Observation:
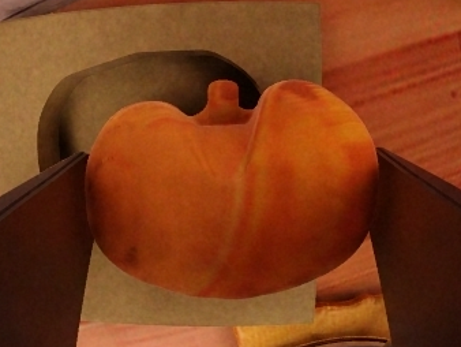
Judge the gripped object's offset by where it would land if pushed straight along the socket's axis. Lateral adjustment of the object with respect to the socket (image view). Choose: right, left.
Left

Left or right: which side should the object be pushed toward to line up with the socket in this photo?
left

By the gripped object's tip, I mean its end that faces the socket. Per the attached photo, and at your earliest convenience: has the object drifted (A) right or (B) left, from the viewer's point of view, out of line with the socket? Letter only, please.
A

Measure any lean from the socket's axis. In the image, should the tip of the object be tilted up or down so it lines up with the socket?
down

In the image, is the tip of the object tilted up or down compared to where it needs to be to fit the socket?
up

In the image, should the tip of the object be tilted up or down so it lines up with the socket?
down

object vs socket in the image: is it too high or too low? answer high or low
low
